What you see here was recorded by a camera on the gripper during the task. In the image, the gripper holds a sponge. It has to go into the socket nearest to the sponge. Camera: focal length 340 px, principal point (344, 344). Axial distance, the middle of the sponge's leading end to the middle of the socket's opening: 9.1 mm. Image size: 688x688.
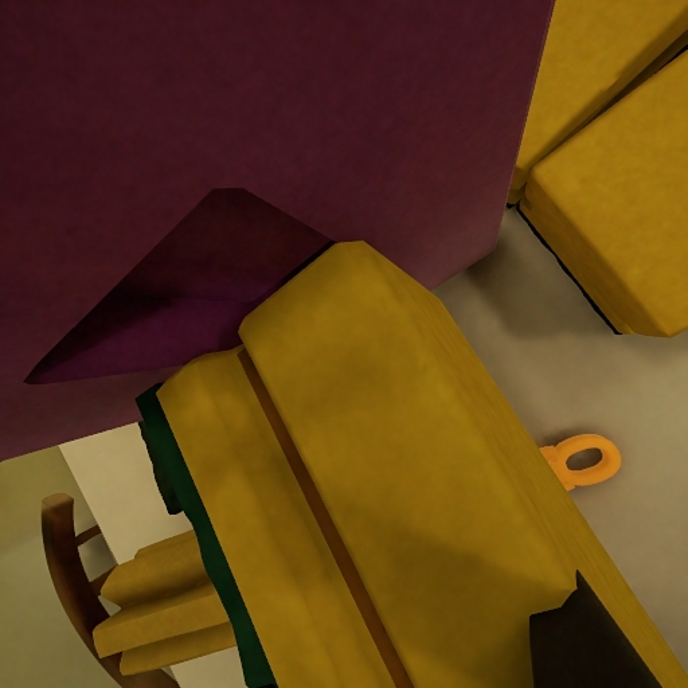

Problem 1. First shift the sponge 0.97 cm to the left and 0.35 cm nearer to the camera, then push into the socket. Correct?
Not yet. Tilt the sponge's tail end 4° further from the camera, pivoting on its leading end. Then make that move, and push it straight in.
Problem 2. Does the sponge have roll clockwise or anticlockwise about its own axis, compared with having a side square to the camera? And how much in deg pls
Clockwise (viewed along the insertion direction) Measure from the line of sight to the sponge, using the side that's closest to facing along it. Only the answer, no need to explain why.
22° anticlockwise
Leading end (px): (328, 330)
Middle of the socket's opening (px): (263, 311)
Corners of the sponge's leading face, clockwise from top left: (130, 395), (338, 217), (436, 295), (326, 368)
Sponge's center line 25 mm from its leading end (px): (388, 439)
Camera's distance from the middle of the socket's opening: 7.1 cm
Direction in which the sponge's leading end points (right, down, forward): [-0.48, -0.85, 0.22]
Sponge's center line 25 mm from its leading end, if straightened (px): (389, 437)
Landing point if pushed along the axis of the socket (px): (307, 294)
